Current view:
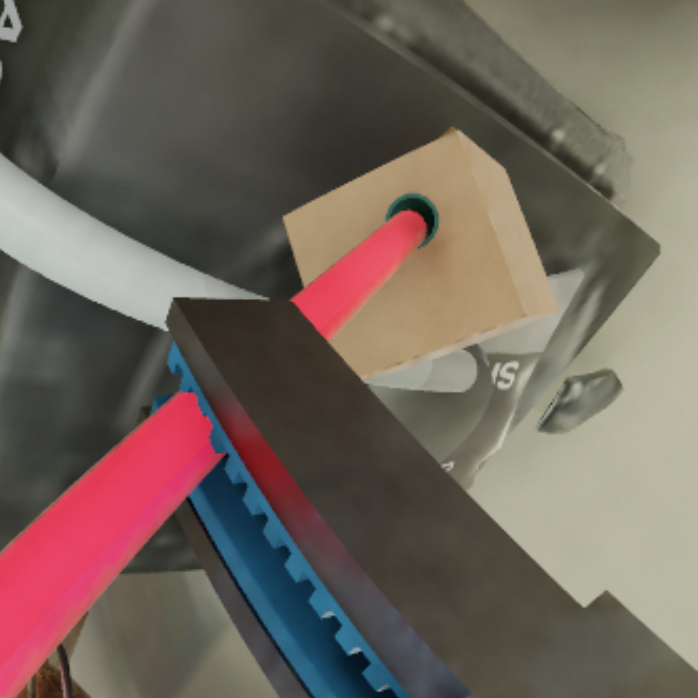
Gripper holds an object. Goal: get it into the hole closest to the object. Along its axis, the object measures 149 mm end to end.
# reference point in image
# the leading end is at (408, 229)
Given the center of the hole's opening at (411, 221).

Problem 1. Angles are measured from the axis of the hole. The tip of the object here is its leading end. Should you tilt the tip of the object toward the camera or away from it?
toward

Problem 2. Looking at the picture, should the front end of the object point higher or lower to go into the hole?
lower

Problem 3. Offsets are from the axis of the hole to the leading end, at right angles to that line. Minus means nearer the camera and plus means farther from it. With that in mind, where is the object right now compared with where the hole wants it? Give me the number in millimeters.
-1.5 mm

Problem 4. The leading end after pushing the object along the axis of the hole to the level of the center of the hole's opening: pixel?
(414, 231)

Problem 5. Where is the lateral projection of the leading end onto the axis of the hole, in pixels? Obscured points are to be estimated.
(405, 219)
